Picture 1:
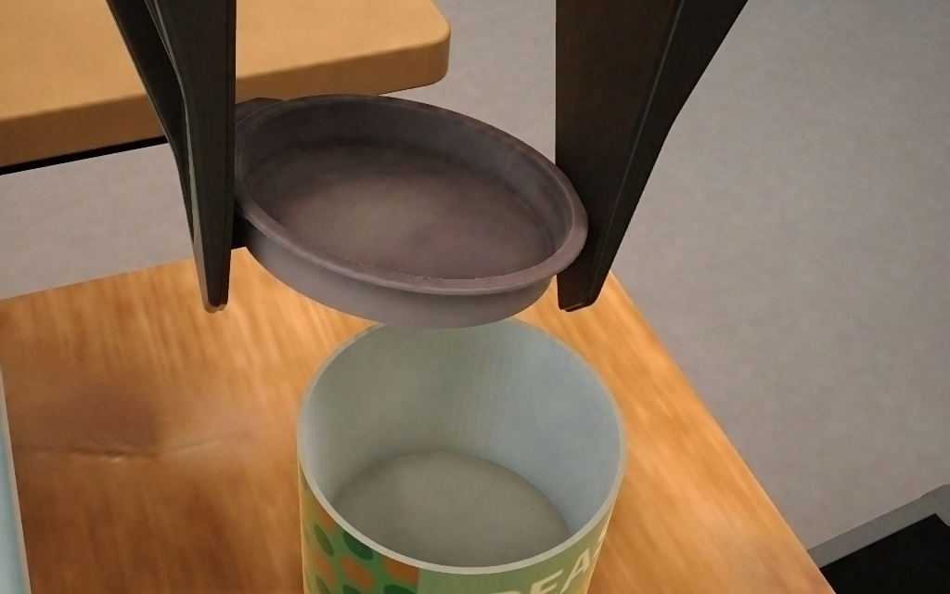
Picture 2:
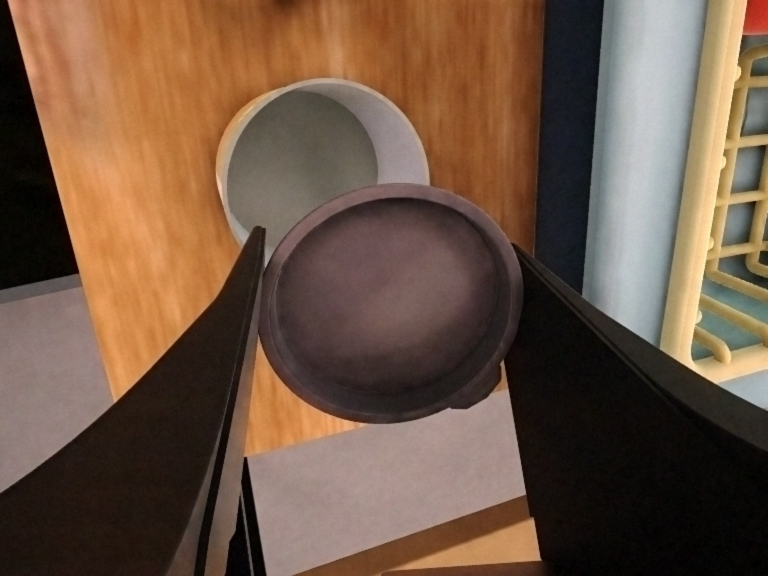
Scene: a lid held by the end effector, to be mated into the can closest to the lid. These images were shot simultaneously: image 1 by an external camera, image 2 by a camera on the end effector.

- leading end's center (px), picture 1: x=398, y=229
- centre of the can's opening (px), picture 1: x=462, y=428
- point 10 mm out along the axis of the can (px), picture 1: x=466, y=394
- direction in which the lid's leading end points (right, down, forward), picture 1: [-0.22, 0.80, 0.56]
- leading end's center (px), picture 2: x=388, y=298
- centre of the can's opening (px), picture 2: x=332, y=191
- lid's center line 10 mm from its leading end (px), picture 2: x=394, y=315
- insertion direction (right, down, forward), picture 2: [-0.33, -0.30, 0.90]
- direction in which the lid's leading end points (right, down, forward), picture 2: [-0.13, -0.42, 0.90]
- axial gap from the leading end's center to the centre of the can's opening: 31.6 mm
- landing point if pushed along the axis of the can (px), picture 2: x=354, y=267
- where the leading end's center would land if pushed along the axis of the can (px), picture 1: x=394, y=344

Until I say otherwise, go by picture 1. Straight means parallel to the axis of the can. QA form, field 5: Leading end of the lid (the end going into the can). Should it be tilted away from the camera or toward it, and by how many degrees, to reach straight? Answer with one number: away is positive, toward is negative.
10.6°

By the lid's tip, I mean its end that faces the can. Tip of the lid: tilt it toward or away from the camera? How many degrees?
Away, 10.6°

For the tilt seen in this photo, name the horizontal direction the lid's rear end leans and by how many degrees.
Right, 8.2°

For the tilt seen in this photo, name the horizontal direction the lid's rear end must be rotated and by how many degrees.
Left, 8.2°

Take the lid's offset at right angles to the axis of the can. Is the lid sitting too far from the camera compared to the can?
Yes

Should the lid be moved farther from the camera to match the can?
No
